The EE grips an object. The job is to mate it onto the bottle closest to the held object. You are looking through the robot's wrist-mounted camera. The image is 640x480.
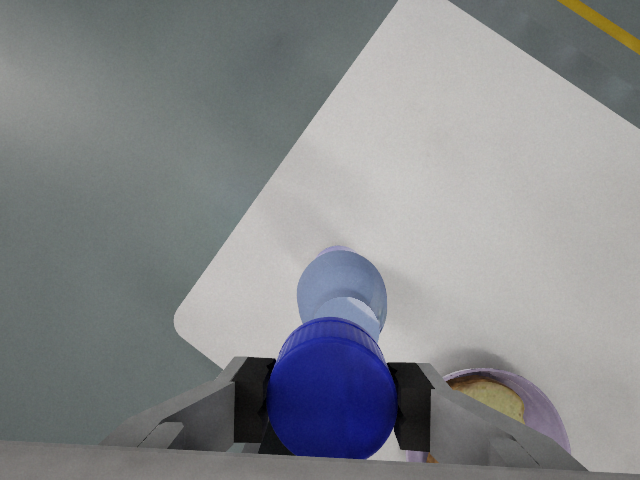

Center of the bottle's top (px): (345,329)
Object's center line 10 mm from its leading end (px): (330,387)
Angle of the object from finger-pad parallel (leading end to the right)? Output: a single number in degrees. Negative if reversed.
0.6
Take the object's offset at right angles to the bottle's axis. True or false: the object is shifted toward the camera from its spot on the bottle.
False
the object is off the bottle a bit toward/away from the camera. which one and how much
away, 1.6 mm
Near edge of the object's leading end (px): (326,316)
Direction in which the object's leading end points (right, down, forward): [0.05, 0.01, 1.00]
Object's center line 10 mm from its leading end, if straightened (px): (330,387)
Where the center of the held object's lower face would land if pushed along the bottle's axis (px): (330,333)
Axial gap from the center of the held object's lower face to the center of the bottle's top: 32.6 mm
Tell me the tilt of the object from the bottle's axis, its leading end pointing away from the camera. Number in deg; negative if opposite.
0.9
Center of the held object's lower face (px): (330,370)
